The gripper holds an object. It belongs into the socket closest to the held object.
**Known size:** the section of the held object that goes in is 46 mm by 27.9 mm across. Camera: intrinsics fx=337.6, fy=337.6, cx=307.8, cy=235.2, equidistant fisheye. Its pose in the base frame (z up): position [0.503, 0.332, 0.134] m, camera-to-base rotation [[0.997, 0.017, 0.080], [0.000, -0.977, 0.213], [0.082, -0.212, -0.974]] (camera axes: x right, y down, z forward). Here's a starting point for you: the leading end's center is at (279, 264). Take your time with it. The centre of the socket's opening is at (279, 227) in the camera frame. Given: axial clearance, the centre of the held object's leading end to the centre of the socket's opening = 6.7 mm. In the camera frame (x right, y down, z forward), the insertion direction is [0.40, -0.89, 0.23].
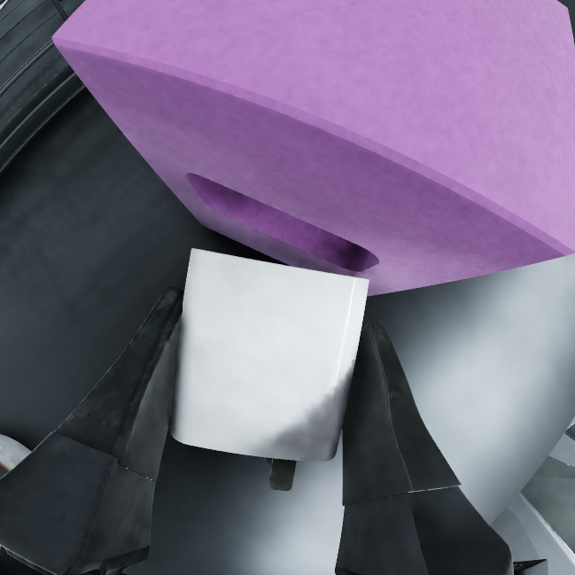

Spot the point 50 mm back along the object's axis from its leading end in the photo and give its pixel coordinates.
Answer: (252, 432)
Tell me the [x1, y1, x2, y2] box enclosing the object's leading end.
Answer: [186, 246, 376, 280]
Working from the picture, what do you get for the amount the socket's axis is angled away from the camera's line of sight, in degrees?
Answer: 78°
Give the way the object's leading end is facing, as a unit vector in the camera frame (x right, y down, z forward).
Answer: [0.17, -0.98, 0.11]
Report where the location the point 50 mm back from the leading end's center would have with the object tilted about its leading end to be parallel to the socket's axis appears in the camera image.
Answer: (207, 427)
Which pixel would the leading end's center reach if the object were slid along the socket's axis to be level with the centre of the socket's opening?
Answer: (290, 242)
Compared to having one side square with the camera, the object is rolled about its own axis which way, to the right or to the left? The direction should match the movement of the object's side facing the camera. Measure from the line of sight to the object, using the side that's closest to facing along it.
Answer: Right
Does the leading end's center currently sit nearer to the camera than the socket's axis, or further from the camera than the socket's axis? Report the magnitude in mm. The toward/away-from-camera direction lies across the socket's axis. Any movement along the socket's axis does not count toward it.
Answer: Further, 11.5 mm
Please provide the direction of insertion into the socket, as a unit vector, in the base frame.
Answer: [0.40, 0.92, 0.00]
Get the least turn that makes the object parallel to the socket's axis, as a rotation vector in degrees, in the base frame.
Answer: [-6, 3, -14]
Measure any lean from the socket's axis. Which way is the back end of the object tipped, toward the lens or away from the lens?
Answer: Away from the lens
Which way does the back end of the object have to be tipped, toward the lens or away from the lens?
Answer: Toward the lens
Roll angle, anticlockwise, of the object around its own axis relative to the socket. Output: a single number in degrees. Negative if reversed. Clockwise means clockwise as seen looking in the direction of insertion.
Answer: -5
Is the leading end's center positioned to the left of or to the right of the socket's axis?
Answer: Right
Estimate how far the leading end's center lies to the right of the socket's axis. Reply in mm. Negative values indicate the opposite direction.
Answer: 4.0
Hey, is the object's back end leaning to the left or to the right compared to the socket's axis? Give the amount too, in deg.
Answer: Right, 15°
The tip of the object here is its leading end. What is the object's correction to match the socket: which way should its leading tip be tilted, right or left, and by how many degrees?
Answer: Right, 15 degrees
